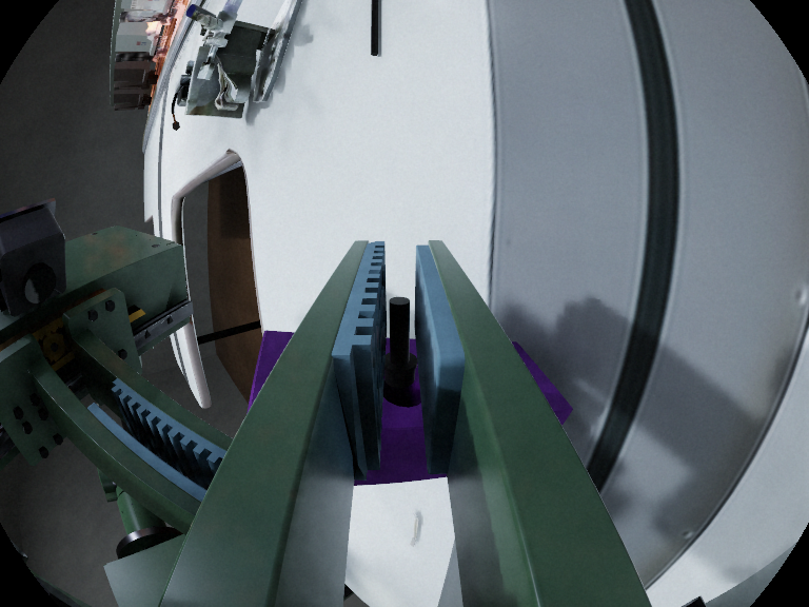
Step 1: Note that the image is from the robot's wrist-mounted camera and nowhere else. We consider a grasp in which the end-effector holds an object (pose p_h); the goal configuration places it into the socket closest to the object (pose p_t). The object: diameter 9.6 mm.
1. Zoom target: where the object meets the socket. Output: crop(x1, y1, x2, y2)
crop(300, 290, 490, 480)
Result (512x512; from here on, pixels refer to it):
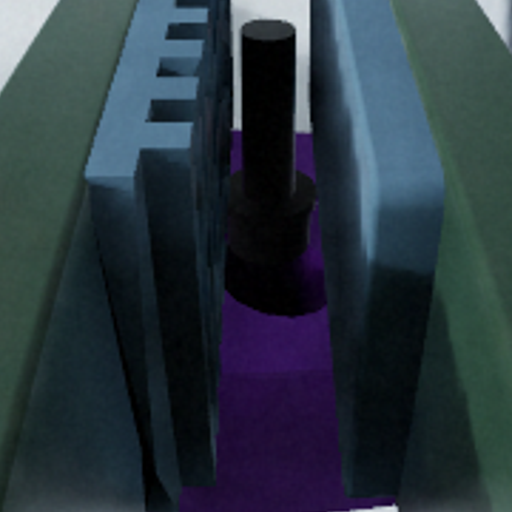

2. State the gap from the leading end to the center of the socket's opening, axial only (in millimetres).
4.3 mm

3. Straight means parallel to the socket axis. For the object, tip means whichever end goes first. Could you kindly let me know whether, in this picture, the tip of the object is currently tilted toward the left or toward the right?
The tip is tilted toward the right.

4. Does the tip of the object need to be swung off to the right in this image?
No.

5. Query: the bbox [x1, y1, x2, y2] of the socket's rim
[214, 232, 337, 317]

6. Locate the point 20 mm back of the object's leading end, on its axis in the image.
(268, 60)

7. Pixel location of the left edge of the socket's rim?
(216, 256)

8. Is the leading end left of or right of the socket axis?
left

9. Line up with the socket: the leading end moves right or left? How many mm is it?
right, 1.7 mm

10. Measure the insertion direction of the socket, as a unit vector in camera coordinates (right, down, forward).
[-0.21, 0.88, 0.43]

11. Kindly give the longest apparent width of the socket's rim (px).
124 px

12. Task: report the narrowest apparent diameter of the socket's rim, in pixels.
79 px

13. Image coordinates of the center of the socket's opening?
(276, 272)

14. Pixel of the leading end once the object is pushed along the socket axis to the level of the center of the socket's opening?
(260, 270)

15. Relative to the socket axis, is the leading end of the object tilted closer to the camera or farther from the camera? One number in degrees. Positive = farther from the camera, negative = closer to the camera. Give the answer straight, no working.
-1

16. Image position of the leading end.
(268, 239)
